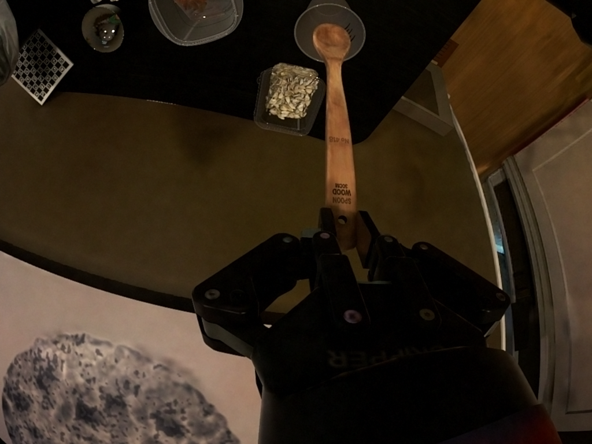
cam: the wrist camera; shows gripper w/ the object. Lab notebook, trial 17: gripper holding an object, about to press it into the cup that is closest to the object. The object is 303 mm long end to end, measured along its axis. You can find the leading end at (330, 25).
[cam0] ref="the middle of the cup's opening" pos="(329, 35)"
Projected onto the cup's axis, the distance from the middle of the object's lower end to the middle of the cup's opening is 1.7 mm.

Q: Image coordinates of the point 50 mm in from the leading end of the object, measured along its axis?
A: (331, 41)

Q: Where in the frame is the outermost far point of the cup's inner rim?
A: (330, 62)

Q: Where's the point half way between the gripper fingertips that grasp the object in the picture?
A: (341, 222)

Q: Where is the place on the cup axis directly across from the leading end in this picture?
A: (329, 35)

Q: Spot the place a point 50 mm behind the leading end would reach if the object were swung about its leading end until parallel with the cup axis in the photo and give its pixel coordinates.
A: (331, 39)

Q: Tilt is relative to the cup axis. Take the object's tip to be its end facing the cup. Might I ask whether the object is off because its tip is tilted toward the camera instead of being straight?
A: Yes

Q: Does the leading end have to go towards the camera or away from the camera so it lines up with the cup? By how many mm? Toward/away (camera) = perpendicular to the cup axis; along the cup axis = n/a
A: Away, 16.1 mm

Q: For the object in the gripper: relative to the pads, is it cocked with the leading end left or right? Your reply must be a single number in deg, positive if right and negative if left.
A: 0.0

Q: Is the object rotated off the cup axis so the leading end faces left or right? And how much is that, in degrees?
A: Left, 1.1°

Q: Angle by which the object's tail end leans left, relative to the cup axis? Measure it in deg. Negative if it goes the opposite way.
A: -1.1
